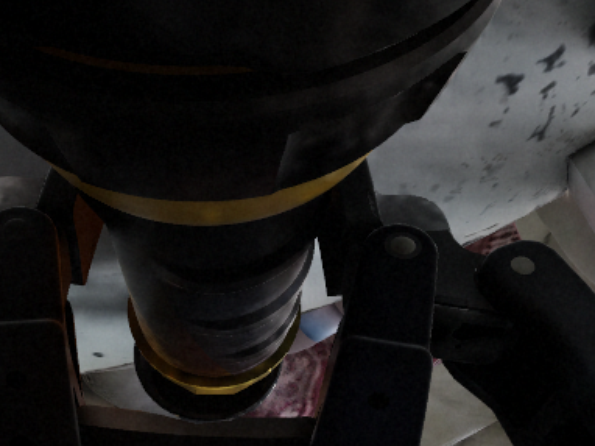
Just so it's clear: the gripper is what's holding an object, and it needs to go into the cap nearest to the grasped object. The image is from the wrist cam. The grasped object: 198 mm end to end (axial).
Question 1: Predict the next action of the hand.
Swing the object's rear end 3° to the far side, pivoting on its leading end. Move the object 2.5 mm left and 1.9 mm to the near side. Then guide it straight in.
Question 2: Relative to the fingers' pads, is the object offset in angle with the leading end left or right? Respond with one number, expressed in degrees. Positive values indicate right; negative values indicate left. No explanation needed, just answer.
+2
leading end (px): [214, 330]
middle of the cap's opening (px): [208, 351]
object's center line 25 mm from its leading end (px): [213, 307]
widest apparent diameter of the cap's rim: 136 px
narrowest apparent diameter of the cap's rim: 120 px
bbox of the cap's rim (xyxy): [140, 293, 275, 413]
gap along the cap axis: 19.0 mm
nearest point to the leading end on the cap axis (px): [207, 335]
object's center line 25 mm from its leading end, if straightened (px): [214, 303]
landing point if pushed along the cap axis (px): [215, 346]
